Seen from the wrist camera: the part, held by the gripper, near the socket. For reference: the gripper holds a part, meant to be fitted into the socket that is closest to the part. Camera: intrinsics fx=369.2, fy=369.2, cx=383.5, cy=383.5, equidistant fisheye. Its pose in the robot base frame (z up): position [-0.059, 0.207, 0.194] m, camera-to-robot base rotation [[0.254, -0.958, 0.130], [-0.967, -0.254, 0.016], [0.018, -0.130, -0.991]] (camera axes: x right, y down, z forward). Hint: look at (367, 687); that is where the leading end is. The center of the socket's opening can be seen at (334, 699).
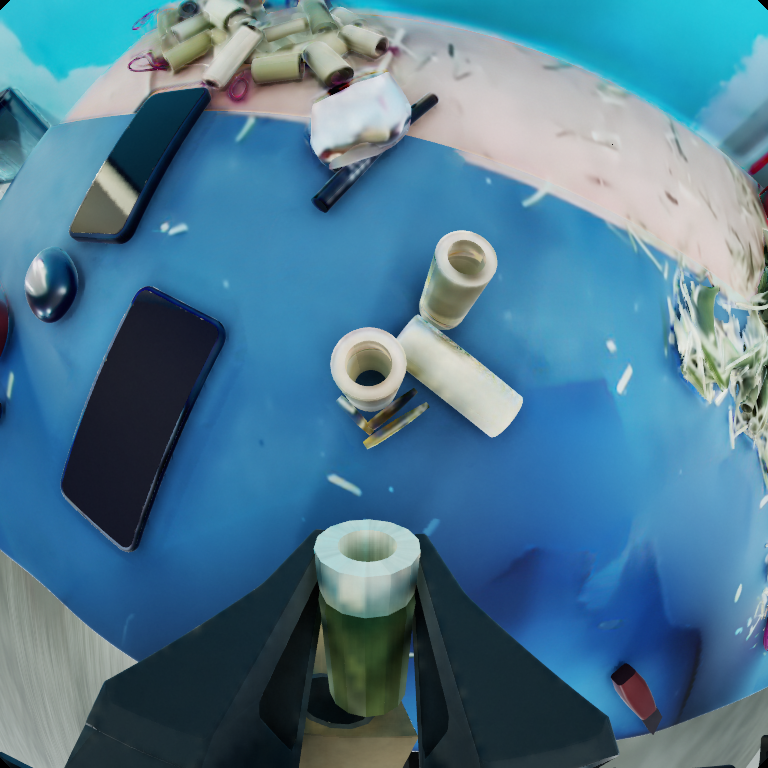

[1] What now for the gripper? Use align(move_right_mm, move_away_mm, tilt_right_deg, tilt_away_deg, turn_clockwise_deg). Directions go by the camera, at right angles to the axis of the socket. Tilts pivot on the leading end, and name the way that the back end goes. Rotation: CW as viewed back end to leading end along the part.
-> align(-9.8, 2.5, 11, 18, 0)
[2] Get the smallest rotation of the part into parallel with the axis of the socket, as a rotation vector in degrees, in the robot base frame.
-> [0, 16, -14]
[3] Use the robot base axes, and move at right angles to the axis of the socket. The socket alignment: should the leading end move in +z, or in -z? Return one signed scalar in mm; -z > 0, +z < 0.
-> +4
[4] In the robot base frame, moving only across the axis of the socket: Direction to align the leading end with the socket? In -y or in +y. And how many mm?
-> +y, 9 mm
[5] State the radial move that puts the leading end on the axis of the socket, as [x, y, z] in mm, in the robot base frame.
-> [0.0, 9.4, -3.8]
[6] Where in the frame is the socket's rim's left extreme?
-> (298, 687)
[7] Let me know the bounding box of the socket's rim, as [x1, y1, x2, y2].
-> [296, 676, 370, 723]
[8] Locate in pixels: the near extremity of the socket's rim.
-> (325, 721)
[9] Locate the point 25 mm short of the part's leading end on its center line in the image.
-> (367, 644)
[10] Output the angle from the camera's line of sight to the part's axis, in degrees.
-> 34°
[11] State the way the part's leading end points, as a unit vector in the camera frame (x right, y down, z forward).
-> [-0.02, 0.99, 0.15]
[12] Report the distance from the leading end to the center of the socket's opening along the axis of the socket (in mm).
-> 13 mm
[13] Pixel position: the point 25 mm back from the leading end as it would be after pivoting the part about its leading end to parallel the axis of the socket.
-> (386, 633)
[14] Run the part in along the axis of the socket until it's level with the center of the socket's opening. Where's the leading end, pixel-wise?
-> (359, 710)
